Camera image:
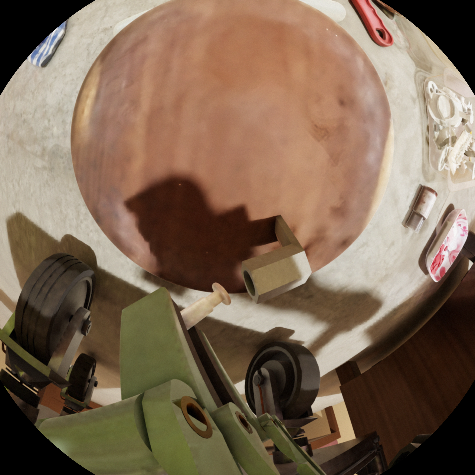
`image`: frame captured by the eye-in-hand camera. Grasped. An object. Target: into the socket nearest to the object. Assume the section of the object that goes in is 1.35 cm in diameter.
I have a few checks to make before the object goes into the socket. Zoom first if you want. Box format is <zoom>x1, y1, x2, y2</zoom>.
<zoom>160, 240, 270, 350</zoom>
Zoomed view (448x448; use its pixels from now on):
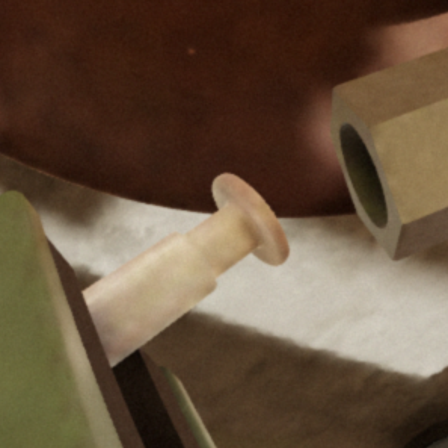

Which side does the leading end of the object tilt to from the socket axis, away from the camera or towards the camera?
away

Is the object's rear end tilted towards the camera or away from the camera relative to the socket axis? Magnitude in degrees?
towards, 14 degrees

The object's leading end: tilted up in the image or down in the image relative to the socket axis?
up

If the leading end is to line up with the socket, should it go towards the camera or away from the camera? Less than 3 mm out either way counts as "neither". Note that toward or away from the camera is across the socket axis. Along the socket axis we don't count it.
neither

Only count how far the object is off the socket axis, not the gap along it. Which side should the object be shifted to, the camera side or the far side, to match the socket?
The far side, 2.2 mm.
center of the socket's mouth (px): (362, 175)
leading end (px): (257, 214)
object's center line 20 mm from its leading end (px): (128, 306)
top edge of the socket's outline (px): (342, 122)
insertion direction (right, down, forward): [0.92, -0.28, 0.26]
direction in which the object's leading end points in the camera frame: [0.72, -0.44, 0.53]
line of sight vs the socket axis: 76 degrees
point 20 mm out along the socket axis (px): (219, 227)
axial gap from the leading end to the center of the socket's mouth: 15.0 mm
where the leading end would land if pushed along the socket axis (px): (366, 175)
